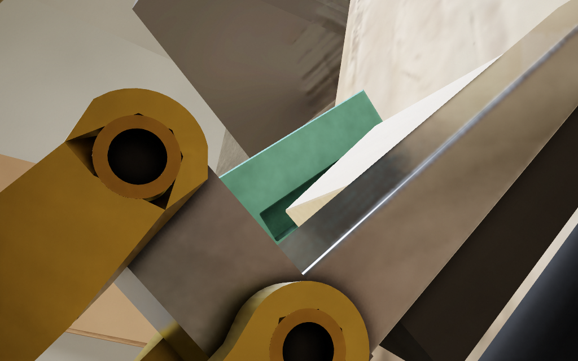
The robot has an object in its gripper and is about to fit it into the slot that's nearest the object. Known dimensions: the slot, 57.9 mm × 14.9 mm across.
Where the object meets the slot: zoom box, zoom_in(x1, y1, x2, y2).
zoom_in(140, 50, 400, 310)
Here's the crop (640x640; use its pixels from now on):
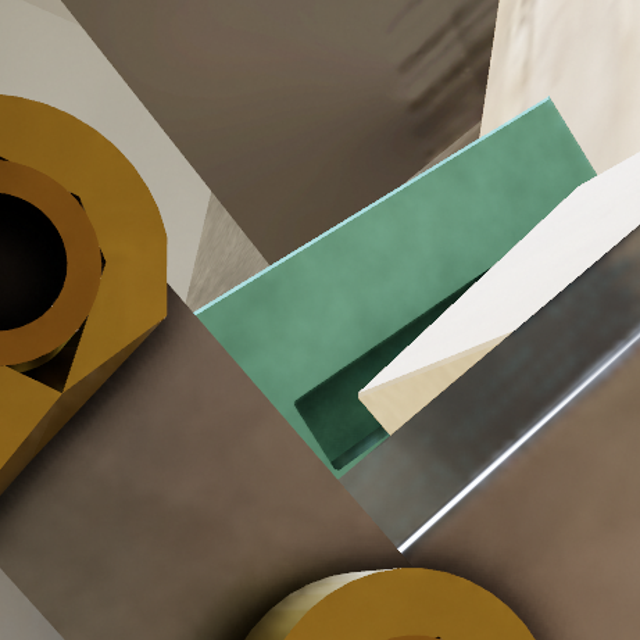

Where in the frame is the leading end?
[498, 317]

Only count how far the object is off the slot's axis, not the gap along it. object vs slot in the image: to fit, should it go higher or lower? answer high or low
low

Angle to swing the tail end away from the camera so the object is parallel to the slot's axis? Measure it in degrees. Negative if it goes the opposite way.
7

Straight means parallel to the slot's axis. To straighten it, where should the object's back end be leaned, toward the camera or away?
It should be leaned away from the camera.

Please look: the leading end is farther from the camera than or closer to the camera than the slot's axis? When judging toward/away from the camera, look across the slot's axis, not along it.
closer

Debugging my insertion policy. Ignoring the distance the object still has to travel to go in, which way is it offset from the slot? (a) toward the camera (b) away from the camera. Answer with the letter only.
a

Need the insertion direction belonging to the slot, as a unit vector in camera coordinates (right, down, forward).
[-0.44, 0.23, 0.87]

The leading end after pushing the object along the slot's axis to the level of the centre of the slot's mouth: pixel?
[406, 357]

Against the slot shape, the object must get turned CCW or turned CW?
CW

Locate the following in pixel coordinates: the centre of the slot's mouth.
[427, 357]

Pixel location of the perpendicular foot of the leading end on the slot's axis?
[521, 318]

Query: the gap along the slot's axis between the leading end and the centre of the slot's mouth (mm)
32.9

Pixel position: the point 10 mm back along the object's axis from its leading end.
[525, 306]
